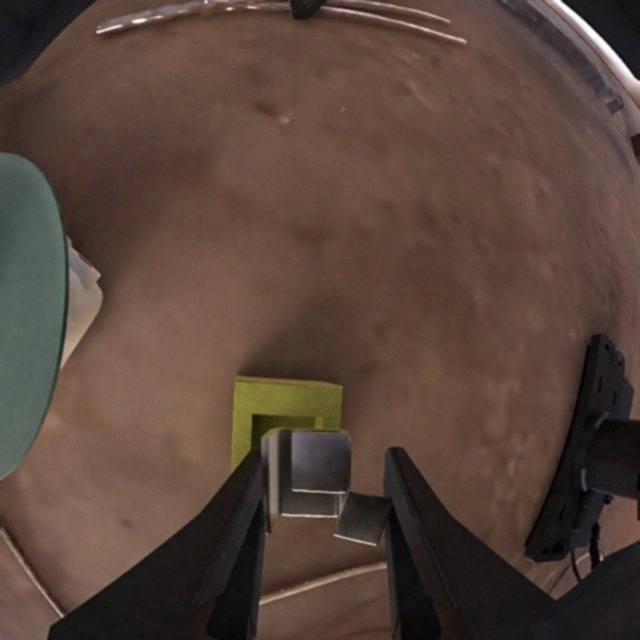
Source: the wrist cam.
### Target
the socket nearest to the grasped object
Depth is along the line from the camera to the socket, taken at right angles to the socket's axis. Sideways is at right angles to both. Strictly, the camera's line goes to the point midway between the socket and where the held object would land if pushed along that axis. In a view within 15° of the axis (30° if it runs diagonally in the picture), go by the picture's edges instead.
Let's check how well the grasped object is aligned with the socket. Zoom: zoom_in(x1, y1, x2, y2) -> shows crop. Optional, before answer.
zoom_in(200, 400, 360, 560)
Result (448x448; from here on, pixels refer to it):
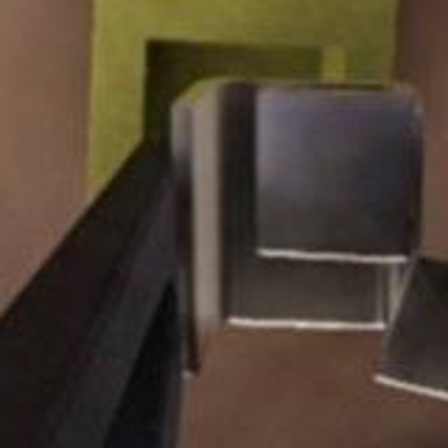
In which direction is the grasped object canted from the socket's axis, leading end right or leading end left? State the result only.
Right
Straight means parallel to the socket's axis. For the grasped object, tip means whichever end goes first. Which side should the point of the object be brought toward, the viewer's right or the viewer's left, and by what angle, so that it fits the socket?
The viewer's left, 13°
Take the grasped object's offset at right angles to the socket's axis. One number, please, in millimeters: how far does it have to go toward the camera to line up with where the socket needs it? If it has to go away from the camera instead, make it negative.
+4 mm
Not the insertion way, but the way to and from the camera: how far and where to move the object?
4 mm closer to the camera
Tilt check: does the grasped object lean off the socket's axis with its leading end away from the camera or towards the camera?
Away
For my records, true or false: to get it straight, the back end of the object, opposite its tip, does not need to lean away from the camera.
False
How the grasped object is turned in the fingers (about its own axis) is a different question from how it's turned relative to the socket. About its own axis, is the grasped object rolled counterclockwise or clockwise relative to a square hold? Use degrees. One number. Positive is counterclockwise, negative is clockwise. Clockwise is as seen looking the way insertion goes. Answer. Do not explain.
0
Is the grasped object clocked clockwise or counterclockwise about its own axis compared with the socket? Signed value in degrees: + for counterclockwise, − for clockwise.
3
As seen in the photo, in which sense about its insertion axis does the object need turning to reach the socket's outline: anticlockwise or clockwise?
clockwise
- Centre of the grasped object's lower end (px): (305, 204)
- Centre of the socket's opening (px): (240, 160)
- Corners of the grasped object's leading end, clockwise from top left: (207, 76), (406, 80), (401, 320), (209, 314)
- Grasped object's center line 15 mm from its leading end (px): (297, 244)
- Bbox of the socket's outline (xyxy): [138, 38, 345, 267]
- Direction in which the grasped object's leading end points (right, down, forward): [0.02, 0.17, 0.98]
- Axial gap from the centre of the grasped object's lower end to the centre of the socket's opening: 14 mm
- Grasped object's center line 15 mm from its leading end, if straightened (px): (336, 249)
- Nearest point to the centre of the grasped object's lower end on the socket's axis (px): (257, 192)
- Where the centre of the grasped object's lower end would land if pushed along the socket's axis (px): (283, 171)
